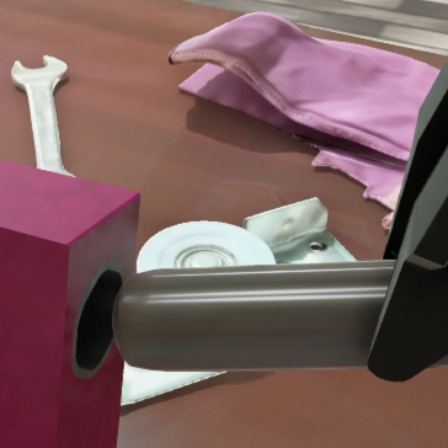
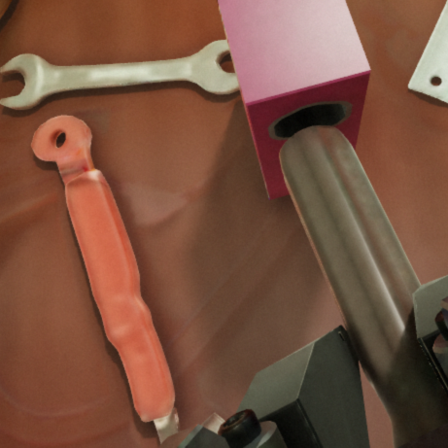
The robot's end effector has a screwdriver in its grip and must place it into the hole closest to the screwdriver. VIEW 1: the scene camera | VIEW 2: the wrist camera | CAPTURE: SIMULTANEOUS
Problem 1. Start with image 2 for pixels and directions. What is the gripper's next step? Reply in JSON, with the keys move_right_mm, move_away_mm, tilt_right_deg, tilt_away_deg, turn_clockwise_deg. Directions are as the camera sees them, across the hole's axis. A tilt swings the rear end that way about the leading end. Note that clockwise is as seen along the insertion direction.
{"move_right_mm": 2.4, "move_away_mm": 3.0, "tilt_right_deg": -6, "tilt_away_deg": 16, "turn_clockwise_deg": 0}
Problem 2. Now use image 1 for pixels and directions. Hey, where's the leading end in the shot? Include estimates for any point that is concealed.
(122, 321)
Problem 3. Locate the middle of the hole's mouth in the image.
(100, 320)
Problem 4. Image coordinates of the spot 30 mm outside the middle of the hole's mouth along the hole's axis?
(238, 361)
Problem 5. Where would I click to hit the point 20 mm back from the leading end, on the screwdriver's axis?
(218, 319)
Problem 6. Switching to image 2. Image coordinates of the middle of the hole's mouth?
(310, 121)
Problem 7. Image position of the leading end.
(307, 140)
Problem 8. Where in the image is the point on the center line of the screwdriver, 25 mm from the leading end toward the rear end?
(341, 216)
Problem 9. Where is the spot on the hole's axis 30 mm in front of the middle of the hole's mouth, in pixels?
(342, 223)
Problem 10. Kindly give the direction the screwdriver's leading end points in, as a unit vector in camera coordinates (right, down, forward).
[-0.34, -0.69, 0.64]
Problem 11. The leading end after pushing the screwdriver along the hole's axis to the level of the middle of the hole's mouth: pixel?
(301, 120)
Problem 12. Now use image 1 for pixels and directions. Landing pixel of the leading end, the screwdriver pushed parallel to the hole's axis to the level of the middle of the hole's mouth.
(95, 313)
